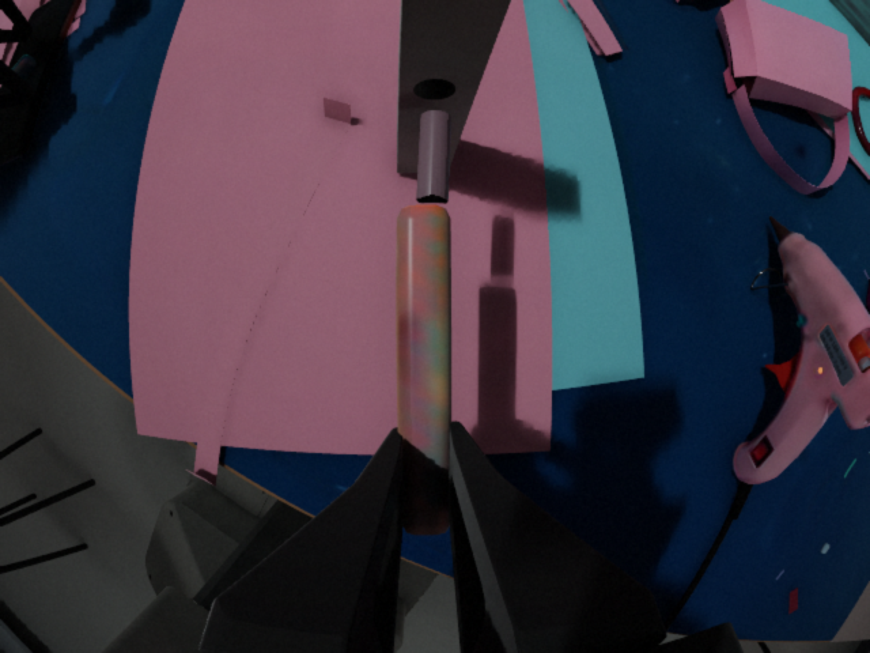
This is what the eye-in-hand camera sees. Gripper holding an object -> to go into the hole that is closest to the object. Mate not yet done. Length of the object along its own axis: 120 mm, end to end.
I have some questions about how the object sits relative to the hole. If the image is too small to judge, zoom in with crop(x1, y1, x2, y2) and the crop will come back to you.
crop(350, 30, 530, 210)
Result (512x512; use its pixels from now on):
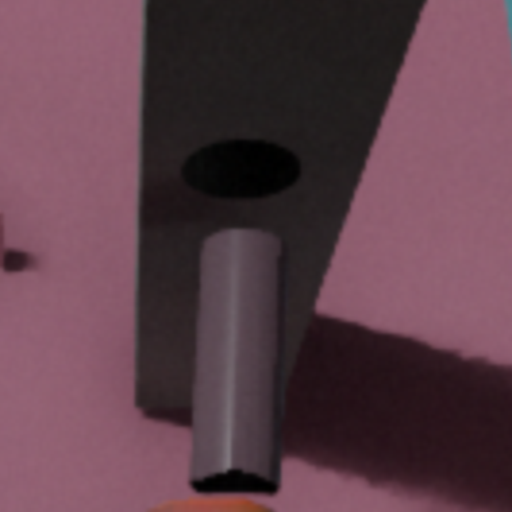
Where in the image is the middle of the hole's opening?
(241, 170)
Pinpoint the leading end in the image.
(245, 247)
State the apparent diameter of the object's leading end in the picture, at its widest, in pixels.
87 px
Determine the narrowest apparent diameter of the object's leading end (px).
38 px
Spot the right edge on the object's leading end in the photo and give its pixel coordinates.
(288, 247)
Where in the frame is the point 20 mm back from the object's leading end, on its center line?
(244, 428)
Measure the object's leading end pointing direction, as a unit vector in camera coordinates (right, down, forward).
[0.00, -1.00, -0.03]
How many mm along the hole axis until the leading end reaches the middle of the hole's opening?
7.9 mm
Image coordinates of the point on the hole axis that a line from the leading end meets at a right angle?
(243, 234)
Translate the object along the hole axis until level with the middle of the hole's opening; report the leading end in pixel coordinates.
(243, 183)
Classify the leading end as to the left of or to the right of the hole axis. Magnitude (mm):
Right, 0.1 mm
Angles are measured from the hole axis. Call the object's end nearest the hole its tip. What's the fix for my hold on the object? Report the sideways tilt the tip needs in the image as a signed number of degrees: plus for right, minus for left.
-2°
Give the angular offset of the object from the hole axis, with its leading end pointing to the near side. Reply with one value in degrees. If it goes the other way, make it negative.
1
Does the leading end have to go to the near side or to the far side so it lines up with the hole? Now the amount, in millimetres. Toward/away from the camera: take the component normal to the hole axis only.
Near side, 2.6 mm
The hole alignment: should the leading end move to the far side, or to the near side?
Near side
